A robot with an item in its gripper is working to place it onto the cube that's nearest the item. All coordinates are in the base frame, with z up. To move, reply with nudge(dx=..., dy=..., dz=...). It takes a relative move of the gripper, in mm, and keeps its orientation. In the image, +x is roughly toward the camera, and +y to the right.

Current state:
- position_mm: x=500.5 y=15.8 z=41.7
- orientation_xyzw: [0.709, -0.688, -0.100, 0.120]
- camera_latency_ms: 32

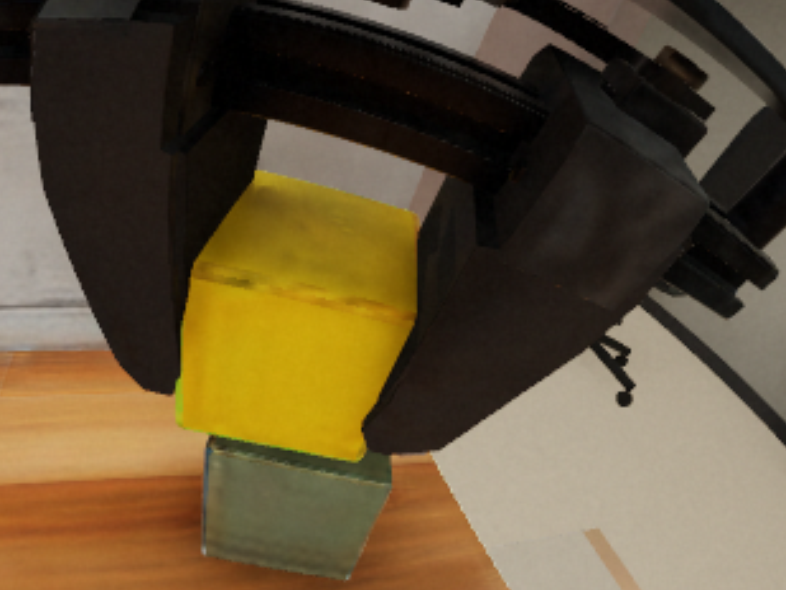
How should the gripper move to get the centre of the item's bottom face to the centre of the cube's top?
nudge(dx=-0.5, dy=5.9, dz=-4.7)
